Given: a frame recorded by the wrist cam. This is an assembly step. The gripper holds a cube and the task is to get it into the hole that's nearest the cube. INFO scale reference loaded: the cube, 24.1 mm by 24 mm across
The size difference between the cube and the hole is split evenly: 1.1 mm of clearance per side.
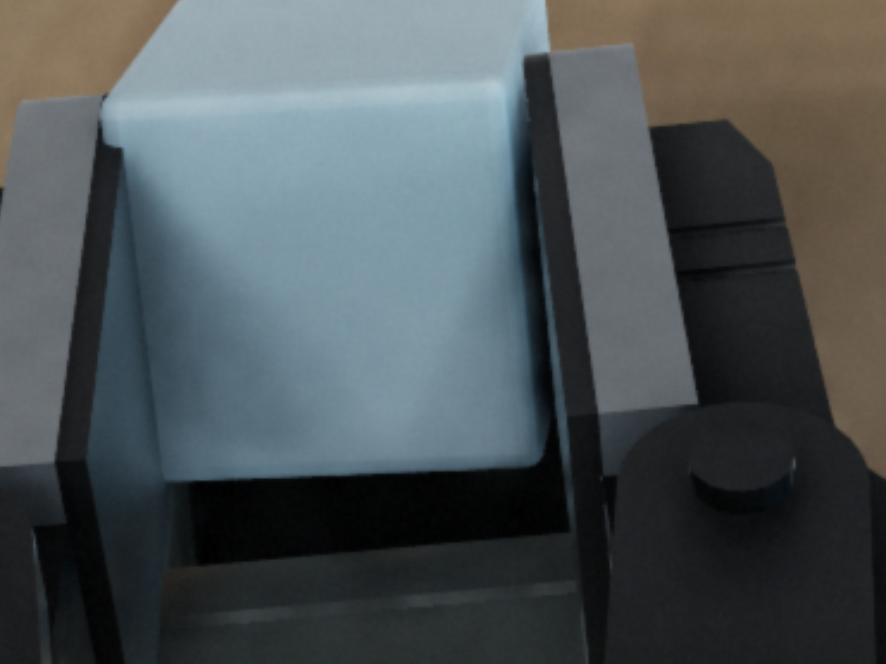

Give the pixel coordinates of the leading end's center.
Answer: (370, 403)
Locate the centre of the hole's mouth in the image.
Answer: (372, 465)
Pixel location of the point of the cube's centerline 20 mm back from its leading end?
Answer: (336, 96)
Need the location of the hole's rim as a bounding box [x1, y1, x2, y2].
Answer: [153, 372, 590, 570]
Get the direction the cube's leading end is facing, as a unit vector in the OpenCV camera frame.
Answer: [0.10, 0.96, 0.25]
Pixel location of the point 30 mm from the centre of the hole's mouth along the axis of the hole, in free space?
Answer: (324, 11)
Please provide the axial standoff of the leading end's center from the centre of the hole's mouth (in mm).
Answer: 5.5 mm
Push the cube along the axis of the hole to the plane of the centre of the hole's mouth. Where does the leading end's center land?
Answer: (378, 485)
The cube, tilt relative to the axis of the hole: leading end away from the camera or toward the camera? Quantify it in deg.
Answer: 0 degrees
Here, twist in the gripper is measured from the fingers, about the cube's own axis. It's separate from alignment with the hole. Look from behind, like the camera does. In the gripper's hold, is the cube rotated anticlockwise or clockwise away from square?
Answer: It's rotated clockwise by 7 degrees.
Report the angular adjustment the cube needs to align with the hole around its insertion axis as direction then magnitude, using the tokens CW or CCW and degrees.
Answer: CCW 8
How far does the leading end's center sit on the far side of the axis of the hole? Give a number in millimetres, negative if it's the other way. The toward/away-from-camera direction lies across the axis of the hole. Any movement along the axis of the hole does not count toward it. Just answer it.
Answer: -3.3
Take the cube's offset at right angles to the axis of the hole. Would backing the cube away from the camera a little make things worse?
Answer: No
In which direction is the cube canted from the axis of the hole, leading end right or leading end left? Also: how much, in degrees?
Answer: 0 degrees
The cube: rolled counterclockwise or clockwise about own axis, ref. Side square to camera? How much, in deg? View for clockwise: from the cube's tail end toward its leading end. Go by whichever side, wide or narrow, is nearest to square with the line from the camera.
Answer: Clockwise, 10 degrees
